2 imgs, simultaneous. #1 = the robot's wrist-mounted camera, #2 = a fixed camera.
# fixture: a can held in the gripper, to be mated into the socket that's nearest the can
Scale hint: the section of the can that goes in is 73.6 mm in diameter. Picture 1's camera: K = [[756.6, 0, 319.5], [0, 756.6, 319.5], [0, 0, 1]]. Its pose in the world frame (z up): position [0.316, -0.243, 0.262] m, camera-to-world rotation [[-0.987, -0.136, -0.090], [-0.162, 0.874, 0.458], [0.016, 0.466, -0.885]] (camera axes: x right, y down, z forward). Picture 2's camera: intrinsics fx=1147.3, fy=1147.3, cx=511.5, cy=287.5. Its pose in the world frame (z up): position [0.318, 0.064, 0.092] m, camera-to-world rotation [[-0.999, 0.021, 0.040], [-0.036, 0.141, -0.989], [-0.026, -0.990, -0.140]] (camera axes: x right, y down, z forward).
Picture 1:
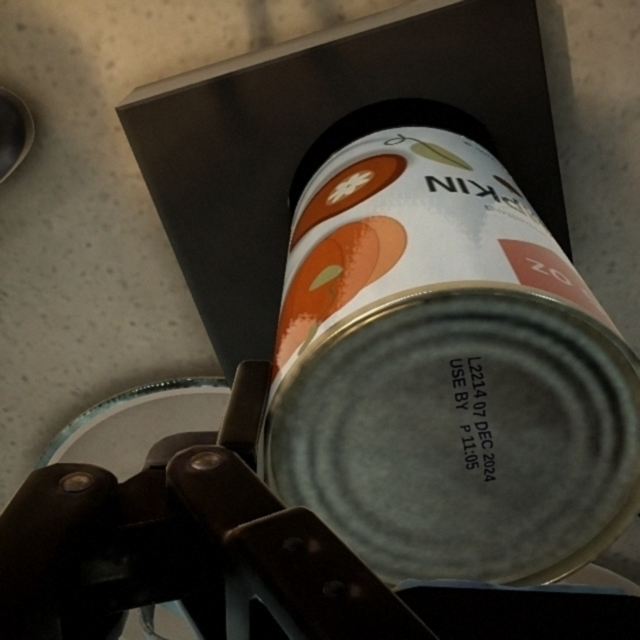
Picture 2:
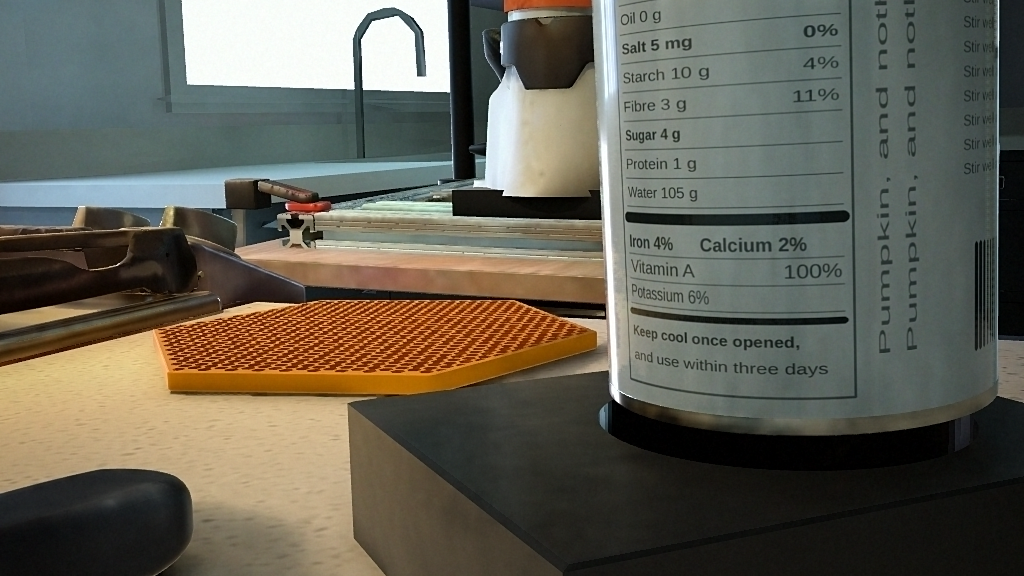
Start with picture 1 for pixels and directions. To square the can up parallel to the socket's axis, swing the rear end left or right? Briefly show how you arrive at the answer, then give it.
Leading end at [407, 241]
50 mm back along its center line: [424, 314]
If it were straight, that would be at [430, 314]
The difference has a component of 5.6 px left
At about 3.93 px/mm, that's 5.6 / 3.93 = 1.4 mm
Its rear end leans asin(1.4 / 50) = 2° that way, so its leading end points right
Answer: Right

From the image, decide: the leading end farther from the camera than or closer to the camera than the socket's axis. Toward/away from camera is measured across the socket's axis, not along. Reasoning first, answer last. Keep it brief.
Picture 1: leading end at [407, 241], socket at [402, 216]
Picture 2: leading end at [796, 385], socket at [781, 416]
Let g be the gap along the axis, d the offset away from picture 1's camera, and s the offset to the right in picture 1
s ≈ -1.1 mm
In picture 1 it looks 7.9 mm out along the axis: 0.36 g + 0.93 d + 0.01 s = 7.9
In picture 2 it looks 6.1 mm out along the axis: 0.97 g - 0.19 d + 0.16 s = 6.1
Solving: g = 7.6 mm, d = 5.6 mm
Answer: Farther
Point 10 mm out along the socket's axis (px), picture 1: [406, 227]
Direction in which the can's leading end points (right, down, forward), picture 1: [0.01, -0.47, 0.88]
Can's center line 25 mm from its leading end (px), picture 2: [793, 259]
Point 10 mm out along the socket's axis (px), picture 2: [781, 367]
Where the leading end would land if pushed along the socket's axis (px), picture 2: [795, 422]
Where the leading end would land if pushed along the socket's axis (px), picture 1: [404, 232]

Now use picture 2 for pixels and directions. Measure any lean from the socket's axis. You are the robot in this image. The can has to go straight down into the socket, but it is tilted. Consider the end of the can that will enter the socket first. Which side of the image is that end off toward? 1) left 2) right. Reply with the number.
2

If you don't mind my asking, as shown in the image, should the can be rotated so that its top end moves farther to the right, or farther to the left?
Its top end should move 2° farther to the right.
